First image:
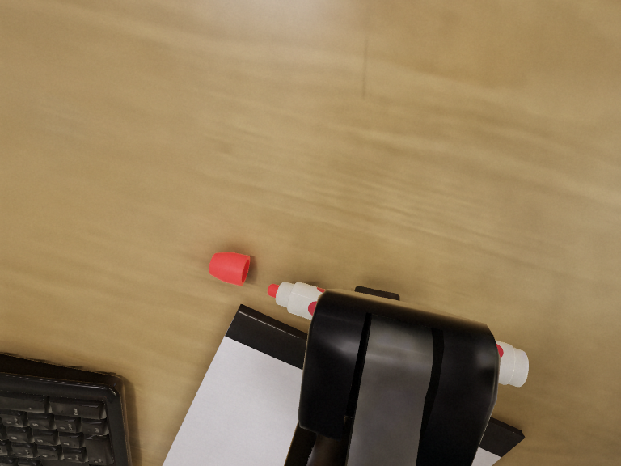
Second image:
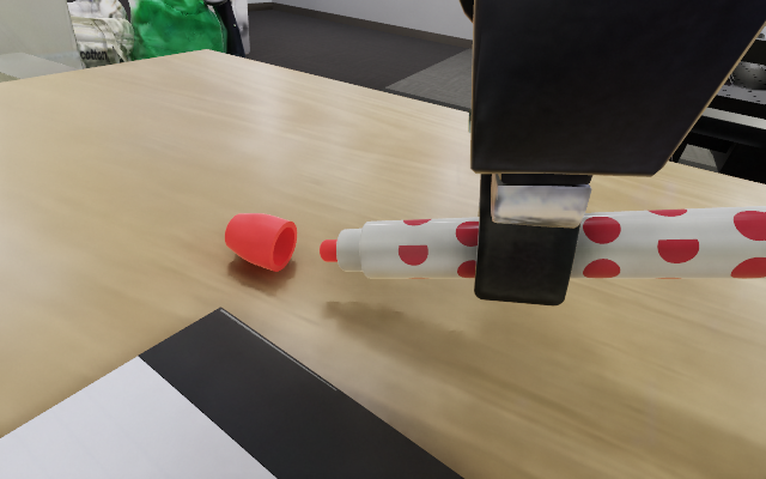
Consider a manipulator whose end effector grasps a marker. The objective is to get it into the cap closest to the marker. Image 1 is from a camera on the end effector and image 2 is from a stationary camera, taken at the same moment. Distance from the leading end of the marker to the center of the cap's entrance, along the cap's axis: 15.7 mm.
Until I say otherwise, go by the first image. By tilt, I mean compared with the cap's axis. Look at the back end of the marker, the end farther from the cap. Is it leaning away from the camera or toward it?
Toward it

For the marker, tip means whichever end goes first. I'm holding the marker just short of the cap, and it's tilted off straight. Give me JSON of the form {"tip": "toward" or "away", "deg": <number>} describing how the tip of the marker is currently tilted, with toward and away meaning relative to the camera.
{"tip": "away", "deg": 18}

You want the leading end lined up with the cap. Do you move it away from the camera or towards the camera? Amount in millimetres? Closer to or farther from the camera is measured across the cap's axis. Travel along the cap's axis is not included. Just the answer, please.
away, 3 mm

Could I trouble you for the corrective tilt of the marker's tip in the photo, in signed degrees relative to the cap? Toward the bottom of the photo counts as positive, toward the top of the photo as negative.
+4°

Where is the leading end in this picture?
(269, 289)

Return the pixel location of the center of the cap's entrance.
(245, 270)

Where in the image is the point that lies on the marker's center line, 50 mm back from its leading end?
(357, 317)

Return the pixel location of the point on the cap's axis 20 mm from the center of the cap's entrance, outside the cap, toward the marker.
(280, 278)

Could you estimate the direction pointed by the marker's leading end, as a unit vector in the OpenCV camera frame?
[-0.92, -0.22, 0.31]

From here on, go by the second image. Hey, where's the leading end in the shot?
(322, 250)

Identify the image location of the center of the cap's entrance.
(284, 246)

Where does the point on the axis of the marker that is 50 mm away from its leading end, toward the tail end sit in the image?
(489, 247)

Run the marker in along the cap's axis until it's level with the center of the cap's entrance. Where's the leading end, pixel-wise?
(277, 236)

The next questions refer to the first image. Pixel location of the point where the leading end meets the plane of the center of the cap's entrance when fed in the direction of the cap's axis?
(241, 282)

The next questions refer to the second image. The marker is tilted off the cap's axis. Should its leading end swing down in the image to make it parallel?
no

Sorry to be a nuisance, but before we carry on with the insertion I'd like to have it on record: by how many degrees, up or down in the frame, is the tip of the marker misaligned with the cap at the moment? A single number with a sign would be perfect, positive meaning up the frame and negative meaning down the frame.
-17°
